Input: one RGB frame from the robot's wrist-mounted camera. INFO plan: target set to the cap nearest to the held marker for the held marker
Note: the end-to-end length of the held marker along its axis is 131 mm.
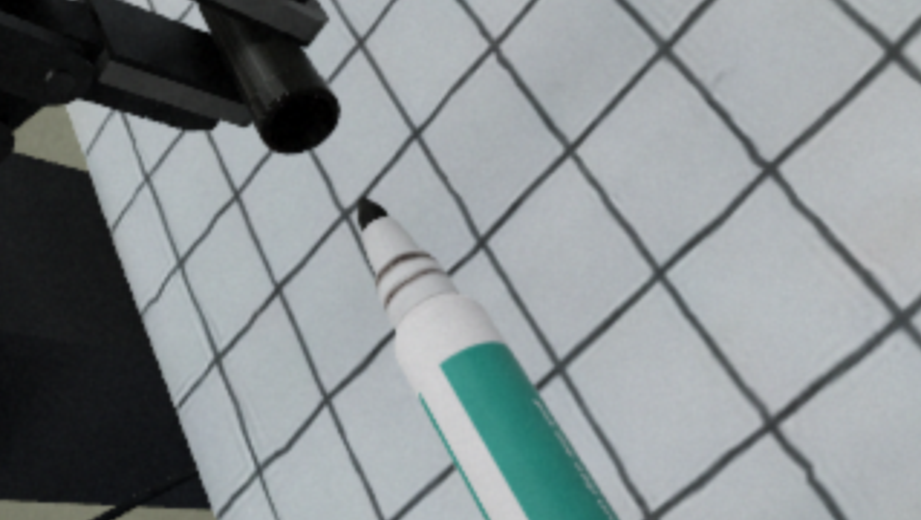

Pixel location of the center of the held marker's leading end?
[361, 199]
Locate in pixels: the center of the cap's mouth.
[301, 123]
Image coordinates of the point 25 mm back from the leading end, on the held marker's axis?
[422, 302]
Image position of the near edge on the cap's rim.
[289, 101]
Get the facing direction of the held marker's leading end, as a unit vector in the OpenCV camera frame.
[-0.40, -0.67, 0.62]
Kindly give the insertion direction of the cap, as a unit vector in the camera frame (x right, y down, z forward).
[-0.39, -0.66, 0.64]
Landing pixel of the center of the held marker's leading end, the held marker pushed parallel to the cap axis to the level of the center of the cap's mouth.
[316, 122]
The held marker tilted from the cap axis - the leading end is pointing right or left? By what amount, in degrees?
0°
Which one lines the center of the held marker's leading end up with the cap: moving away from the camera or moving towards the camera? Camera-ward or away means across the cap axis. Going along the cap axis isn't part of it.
Towards
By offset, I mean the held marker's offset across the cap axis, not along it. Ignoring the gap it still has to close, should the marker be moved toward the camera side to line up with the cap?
Yes
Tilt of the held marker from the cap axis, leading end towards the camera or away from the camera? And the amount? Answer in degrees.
1° towards
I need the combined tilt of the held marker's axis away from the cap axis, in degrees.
1
